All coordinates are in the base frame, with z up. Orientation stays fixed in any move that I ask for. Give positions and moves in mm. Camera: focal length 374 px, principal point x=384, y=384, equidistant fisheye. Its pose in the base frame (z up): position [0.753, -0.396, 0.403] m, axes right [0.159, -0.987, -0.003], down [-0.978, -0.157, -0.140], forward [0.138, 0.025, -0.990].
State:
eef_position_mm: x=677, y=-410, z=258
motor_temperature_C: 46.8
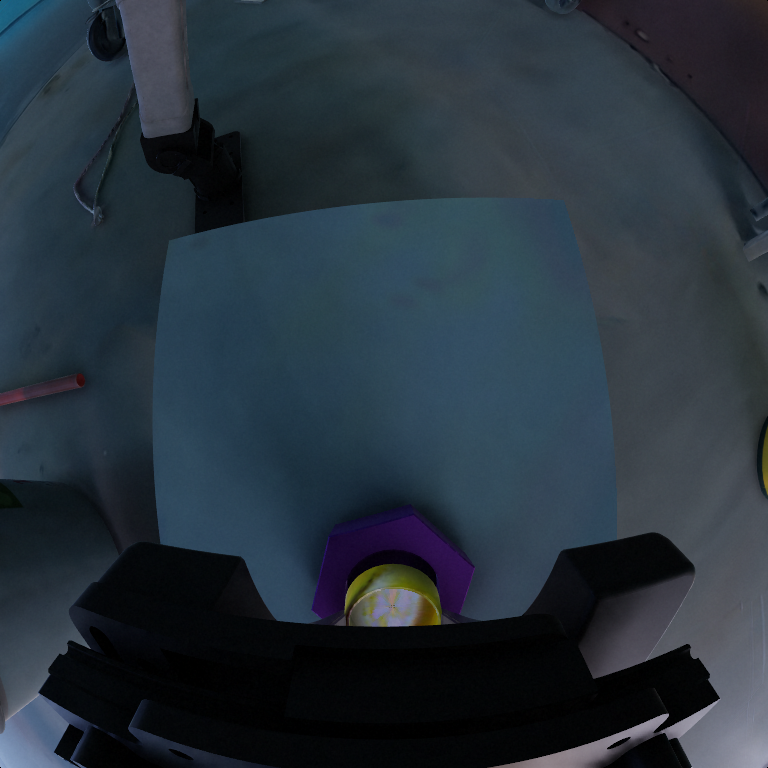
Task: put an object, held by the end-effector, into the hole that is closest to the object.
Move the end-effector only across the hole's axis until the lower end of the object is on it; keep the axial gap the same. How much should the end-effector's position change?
x=3, y=0, z=0
